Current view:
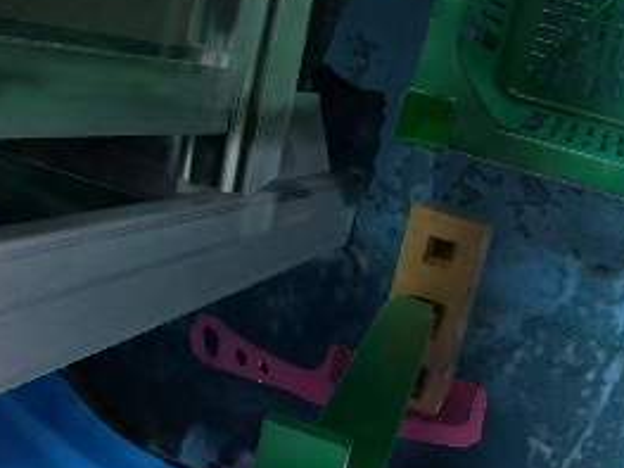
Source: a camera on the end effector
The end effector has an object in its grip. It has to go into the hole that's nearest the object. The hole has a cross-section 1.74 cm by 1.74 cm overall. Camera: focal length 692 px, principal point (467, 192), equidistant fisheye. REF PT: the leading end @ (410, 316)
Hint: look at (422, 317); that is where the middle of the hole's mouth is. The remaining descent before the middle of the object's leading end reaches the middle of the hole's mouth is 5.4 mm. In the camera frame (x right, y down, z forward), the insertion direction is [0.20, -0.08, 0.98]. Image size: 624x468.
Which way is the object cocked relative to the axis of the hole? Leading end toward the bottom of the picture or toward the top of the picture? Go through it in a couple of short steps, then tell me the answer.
Leading end at (410, 316)
50 mm back along its center line: (390, 359)
If it were straight, that would be at (371, 351)
The difference has a component of 7.8 px toward the bottom of the picture
At about 2.64 px/mm, that's 7.8 / 2.64 = 3.0 mm
Its rear end leans asin(3.0 / 50) = 3° that way, so its leading end points toward the top of the picture
=> Up
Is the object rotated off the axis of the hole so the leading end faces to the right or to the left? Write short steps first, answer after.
Leading end at (410, 316)
50 mm back along its center line: (390, 359)
If it were straight, that would be at (371, 351)
The difference has a component of 18.3 px to the right
At about 2.66 px/mm, that's 18.3 / 2.66 = 6.9 mm
Its rear end leans asin(6.9 / 50) = 8° that way, so its leading end points to the left
=> Left
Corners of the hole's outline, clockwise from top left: (408, 292), (446, 305), (436, 342), (398, 329)
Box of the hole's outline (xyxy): [398, 292, 446, 342]
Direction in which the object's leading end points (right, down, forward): [0.06, -0.14, 0.99]
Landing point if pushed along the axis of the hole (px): (413, 312)
